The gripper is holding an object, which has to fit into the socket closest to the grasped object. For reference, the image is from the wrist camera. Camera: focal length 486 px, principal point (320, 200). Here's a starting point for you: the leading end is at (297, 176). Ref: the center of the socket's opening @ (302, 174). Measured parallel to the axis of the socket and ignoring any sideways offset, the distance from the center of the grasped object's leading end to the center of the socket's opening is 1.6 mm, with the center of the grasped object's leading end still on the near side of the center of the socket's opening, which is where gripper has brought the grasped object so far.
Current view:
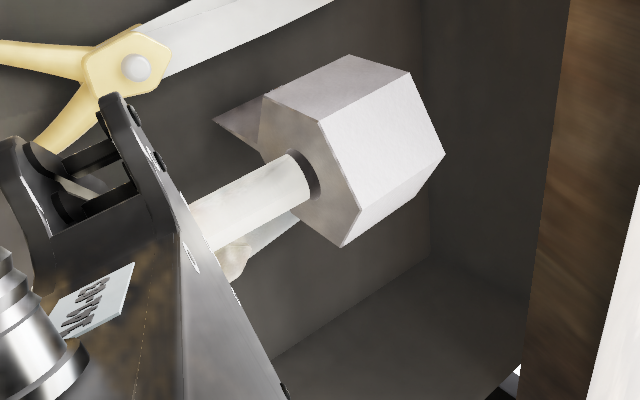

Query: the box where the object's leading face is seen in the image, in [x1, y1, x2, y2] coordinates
[284, 154, 310, 198]
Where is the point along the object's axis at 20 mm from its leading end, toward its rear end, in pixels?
(249, 202)
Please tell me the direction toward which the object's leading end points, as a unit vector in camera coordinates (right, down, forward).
[0.84, -0.47, 0.27]
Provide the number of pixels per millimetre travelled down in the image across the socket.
2.7
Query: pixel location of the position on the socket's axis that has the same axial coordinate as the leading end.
(298, 176)
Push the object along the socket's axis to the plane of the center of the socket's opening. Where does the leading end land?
(301, 174)
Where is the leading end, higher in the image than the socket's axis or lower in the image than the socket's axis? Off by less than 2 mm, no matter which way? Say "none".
none
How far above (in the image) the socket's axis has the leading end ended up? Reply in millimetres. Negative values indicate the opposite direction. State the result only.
0.3
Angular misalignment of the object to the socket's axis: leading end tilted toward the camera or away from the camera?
toward
